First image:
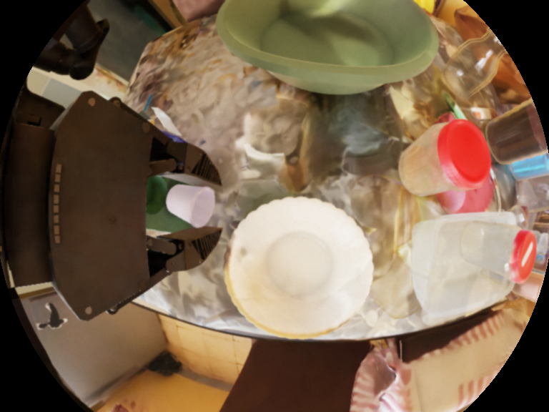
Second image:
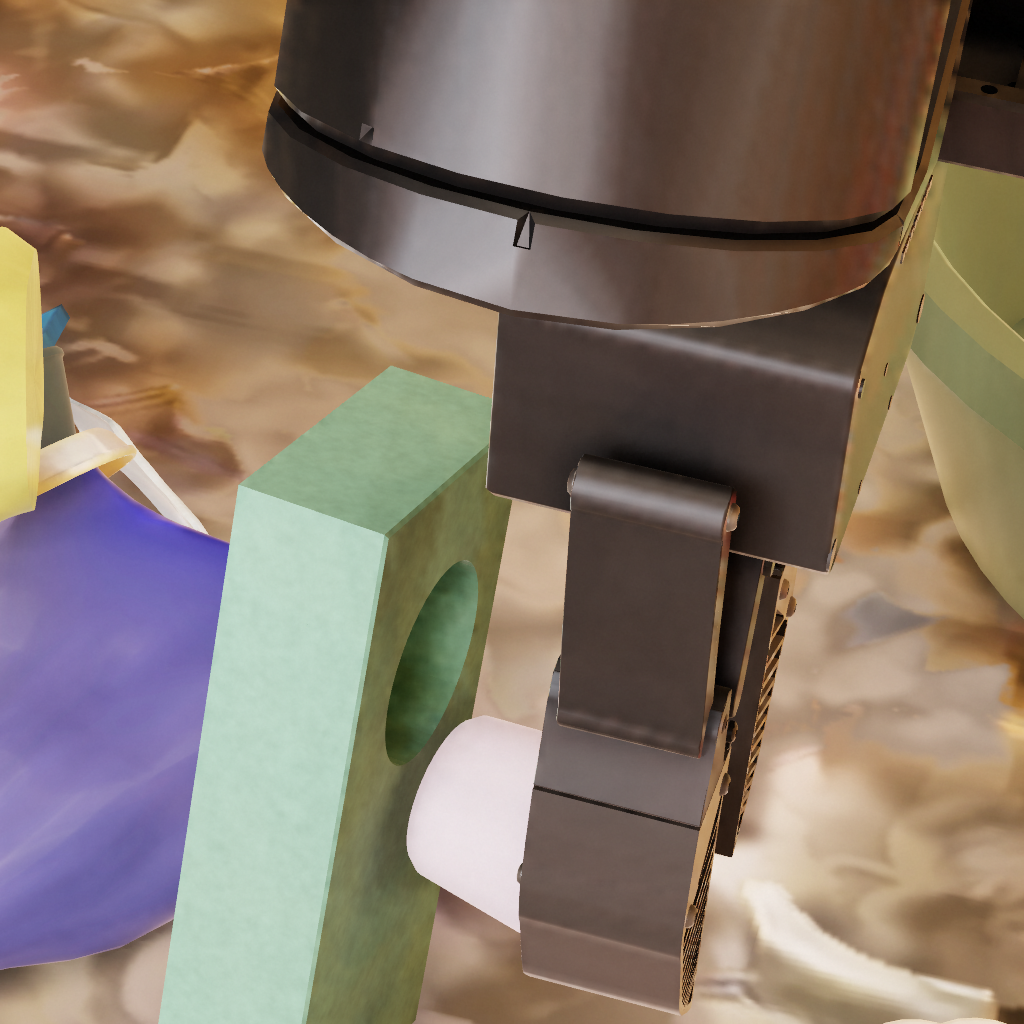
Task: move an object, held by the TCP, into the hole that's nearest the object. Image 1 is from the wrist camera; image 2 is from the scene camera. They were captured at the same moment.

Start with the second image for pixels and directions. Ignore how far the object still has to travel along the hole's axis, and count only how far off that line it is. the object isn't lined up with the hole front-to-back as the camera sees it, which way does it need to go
forward, toward the camera
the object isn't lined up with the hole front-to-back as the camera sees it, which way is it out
back, away from the camera
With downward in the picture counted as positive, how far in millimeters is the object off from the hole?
+20.3 mm
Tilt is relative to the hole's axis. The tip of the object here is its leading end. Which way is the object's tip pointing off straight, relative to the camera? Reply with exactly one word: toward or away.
away
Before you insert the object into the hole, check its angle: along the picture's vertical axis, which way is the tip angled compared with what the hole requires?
Up
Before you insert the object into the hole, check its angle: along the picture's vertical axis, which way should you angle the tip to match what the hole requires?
Down
